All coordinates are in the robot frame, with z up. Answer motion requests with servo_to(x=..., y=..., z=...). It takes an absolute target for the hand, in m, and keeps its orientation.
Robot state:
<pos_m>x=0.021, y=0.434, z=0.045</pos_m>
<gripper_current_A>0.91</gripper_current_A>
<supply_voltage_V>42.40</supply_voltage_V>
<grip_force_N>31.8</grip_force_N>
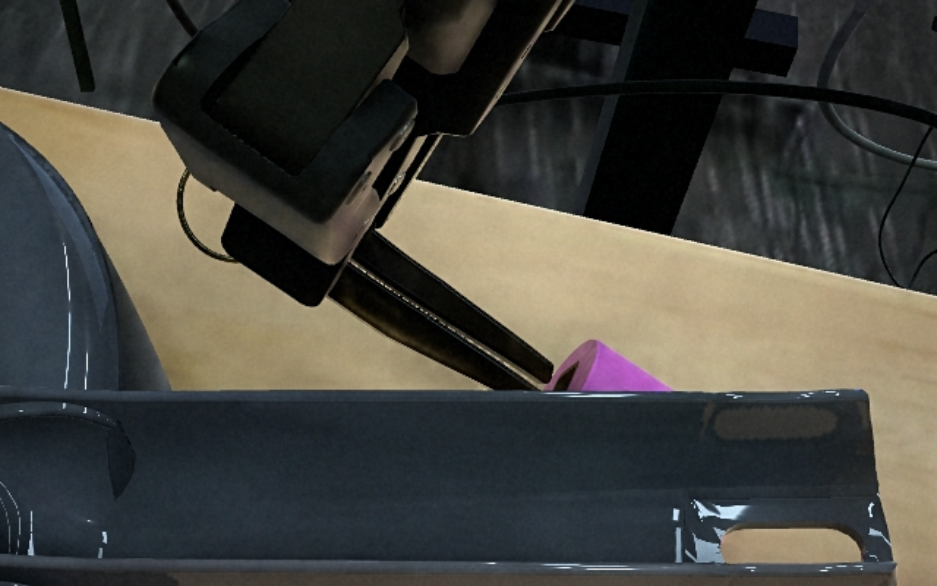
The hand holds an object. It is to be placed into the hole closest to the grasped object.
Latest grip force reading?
31.8 N
